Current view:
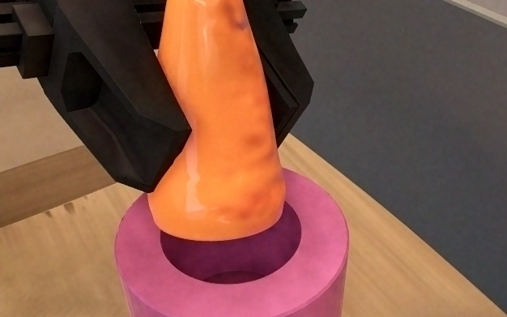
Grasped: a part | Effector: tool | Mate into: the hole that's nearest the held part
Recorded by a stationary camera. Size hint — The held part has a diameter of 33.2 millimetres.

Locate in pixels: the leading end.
(218, 217)
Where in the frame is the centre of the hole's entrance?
(230, 230)
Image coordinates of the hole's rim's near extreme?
(235, 283)
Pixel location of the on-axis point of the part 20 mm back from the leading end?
(213, 138)
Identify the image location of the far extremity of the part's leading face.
(216, 194)
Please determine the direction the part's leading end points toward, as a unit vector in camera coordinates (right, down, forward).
[0.06, 0.93, 0.36]
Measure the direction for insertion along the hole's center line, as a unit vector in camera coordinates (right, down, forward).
[0.07, 0.76, 0.64]
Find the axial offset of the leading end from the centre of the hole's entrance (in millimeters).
5.9
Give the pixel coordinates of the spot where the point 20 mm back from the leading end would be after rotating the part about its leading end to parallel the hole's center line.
(212, 151)
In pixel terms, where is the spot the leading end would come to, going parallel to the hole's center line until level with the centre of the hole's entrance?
(219, 234)
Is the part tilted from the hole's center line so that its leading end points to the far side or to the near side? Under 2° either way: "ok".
Near side
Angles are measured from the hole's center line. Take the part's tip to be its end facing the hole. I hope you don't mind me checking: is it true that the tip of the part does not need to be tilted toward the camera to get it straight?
Yes
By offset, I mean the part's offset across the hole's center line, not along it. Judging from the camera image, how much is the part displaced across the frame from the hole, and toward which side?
2.7 mm toward the left
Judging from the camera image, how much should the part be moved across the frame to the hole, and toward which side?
2.7 mm toward the right
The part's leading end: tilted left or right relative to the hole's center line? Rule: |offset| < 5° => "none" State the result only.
none
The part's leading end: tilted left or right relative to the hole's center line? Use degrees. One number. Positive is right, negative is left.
-1.2
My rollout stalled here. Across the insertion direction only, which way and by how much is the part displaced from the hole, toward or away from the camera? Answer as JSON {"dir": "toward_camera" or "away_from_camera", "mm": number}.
{"dir": "toward_camera", "mm": 1.2}
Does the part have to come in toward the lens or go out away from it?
out
